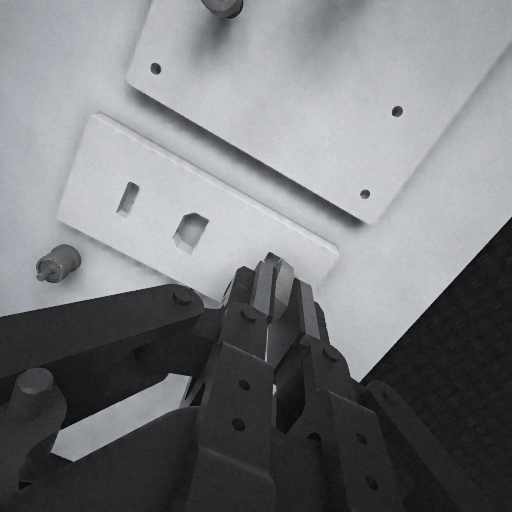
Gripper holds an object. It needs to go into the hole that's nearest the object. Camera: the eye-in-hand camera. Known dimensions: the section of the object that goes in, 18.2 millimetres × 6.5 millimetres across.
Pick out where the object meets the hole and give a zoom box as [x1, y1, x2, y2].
[210, 230, 310, 330]
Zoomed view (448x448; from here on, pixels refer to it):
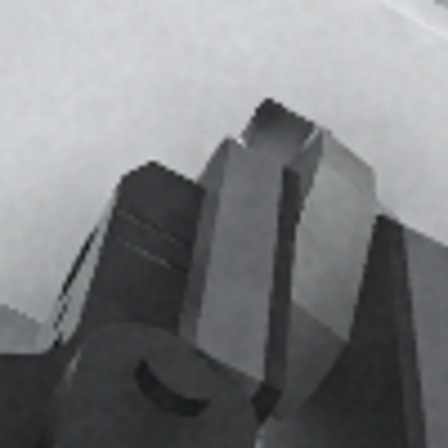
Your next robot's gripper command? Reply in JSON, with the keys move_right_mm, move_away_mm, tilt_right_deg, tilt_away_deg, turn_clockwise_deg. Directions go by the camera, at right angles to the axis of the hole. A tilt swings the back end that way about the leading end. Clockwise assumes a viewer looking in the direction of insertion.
{"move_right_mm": -3.7, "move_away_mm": 0.2, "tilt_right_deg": 0, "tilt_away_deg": 1, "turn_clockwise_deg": -10}
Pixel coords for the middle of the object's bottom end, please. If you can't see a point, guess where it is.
(285, 214)
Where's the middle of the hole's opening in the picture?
(248, 194)
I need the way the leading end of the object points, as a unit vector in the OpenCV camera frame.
[0.07, -0.40, 0.92]
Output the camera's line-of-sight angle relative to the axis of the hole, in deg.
26.8 degrees
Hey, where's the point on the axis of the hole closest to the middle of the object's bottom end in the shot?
(246, 213)
